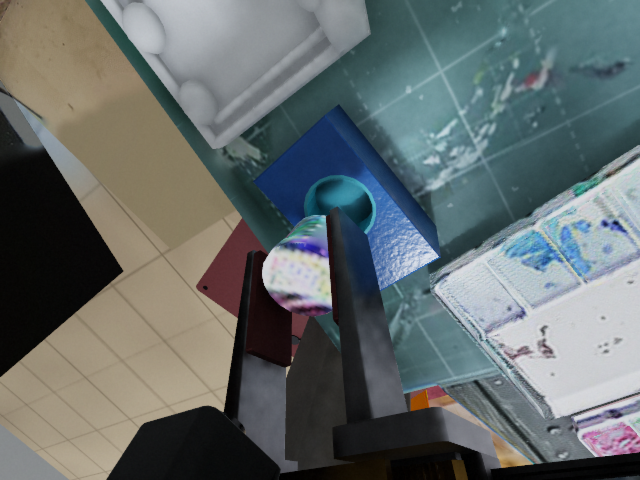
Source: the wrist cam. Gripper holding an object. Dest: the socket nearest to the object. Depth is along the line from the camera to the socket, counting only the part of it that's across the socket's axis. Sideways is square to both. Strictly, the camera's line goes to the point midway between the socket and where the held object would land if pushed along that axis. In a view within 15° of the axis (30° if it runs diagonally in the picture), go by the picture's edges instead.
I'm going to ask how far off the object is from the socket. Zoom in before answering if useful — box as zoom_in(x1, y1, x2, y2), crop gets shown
zoom_in(230, 150, 400, 320)
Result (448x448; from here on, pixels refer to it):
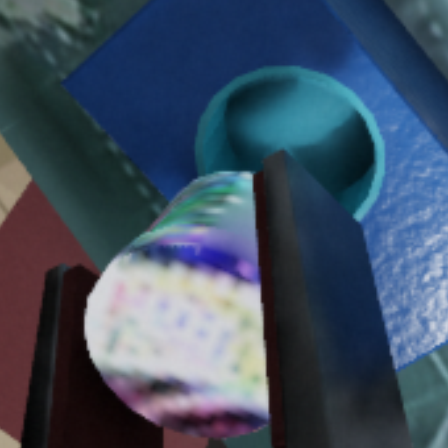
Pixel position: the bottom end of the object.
(241, 246)
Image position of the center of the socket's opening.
(288, 159)
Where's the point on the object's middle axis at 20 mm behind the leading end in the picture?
(211, 309)
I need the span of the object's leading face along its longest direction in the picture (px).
165
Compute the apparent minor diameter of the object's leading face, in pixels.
140
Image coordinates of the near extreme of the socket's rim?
(322, 82)
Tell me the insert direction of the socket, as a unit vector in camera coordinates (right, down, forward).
[0.22, -0.46, 0.86]
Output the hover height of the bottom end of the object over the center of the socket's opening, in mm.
17.9
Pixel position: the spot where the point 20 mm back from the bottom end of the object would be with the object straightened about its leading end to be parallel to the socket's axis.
(213, 308)
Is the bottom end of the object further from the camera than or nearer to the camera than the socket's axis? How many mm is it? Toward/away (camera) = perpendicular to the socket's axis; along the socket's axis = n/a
9.9 mm further
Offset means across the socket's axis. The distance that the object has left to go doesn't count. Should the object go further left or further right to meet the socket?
right
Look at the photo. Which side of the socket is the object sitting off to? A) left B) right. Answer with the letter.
A
